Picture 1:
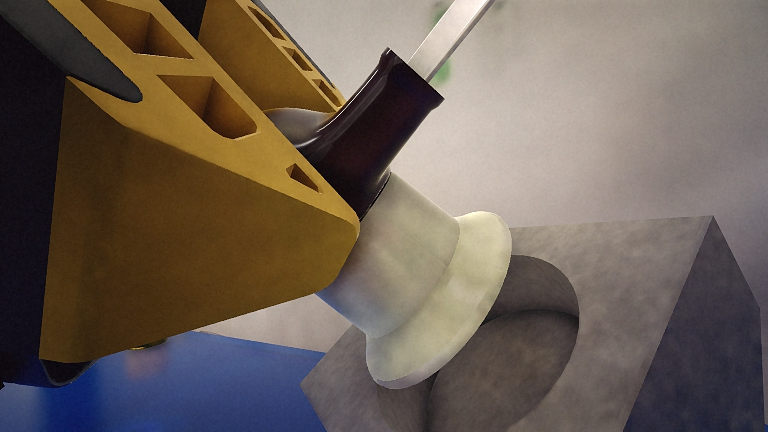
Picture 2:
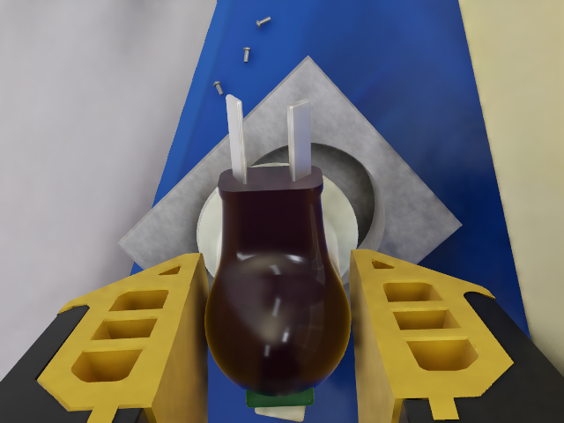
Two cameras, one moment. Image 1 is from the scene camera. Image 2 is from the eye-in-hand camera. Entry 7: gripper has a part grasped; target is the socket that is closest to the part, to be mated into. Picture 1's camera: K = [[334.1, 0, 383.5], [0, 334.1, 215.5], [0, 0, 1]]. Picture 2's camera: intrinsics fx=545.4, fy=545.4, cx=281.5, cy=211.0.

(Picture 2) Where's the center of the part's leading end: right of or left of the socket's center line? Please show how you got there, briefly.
Leading end at (277, 236), socket at (306, 220)
Gap along the axis ≈ 6.4 mm
Pushed straight in, it lands at (277, 230)
Its miss has a component of 29.7 px left
Scale that way ≈ 3.15 px/mm
Offset = 29.7 / 3.15 = 9.4 mm
So: Left

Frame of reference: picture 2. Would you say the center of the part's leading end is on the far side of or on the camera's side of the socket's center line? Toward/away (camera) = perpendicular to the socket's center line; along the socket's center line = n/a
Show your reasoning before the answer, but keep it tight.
Picture 2: leading end at (277, 236), socket at (306, 220)
Picture 1: leading end at (434, 293), socket at (463, 331)
Let g be the gap along the axis, d the offset away from picture 2's camera, and s the offset to the right in picture 2
s ≈ -9.4 mm
In picture 2 it looks 3.1 mm out along the axis: 0.26 g + 0.96 d + 0.1 s = 3.1
In picture 1 it looks 11.0 mm out along the axis: 0.8 g + 0.19 d - 0.56 s = 11.0
Solving: g = 6.6 mm, d = 2.4 mm
So: Far side

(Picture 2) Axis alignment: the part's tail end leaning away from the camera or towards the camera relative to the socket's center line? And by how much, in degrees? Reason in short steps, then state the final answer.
If it were straight, the part would be seen about 16° from end-on
It's seen about 29° from end-on
Its tail end leans 29 - 16 = 13° away from the camera, so its leading end points towards the camera
So: 13° away
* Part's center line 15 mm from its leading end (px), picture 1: (388, 257)
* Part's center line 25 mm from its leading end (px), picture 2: (277, 281)
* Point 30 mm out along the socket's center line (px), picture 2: (311, 249)
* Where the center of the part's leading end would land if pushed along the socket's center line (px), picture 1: (449, 311)
